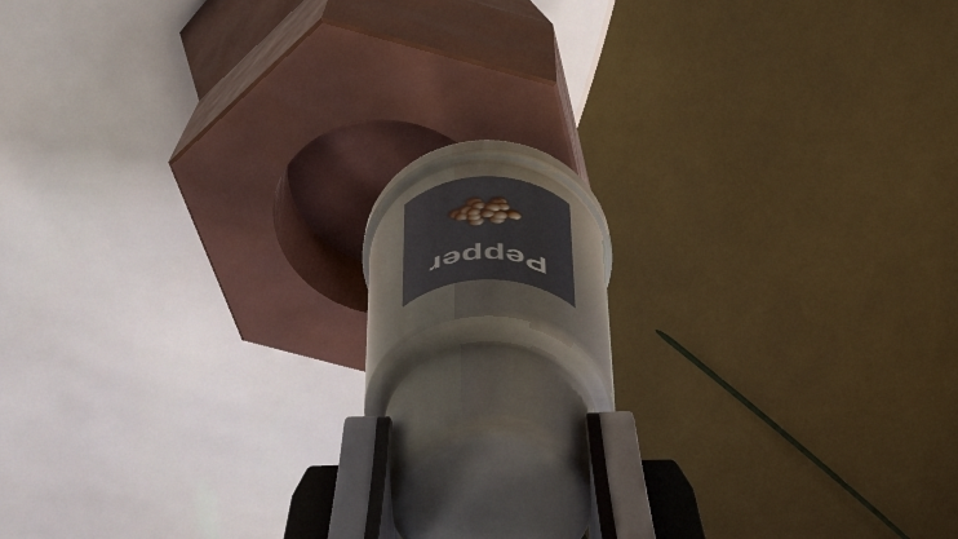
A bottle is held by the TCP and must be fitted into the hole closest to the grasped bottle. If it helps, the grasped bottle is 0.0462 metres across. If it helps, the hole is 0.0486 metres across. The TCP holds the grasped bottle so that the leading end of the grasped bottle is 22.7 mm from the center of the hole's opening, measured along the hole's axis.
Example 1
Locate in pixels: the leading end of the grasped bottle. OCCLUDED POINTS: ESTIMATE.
[486, 249]
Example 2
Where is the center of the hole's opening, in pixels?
[387, 222]
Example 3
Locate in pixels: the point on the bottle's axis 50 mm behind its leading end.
[488, 414]
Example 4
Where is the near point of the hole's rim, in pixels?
[396, 120]
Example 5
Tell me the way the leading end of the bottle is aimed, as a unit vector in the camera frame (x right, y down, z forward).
[0.05, -0.44, 0.90]
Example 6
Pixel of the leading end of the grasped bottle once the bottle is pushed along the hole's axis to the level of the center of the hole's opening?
[488, 188]
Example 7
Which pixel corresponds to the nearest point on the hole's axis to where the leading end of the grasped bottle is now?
[376, 285]
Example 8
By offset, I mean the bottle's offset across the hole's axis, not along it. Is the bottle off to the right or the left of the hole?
It's off to the right.
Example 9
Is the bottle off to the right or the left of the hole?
It's off to the right.
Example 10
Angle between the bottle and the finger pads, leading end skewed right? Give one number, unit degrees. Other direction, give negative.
0
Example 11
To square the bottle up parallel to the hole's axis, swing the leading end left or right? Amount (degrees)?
Right, 1°
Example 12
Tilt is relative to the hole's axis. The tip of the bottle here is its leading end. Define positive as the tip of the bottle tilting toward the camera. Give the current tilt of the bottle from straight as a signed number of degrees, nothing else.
-4
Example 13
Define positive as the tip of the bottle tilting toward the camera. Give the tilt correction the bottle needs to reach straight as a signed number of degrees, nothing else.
4
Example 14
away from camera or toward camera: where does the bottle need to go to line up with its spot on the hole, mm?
away from camera, 11.0 mm
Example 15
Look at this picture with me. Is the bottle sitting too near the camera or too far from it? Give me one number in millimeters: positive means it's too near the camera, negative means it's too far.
+11.0 mm
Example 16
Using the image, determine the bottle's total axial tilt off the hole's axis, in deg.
4°
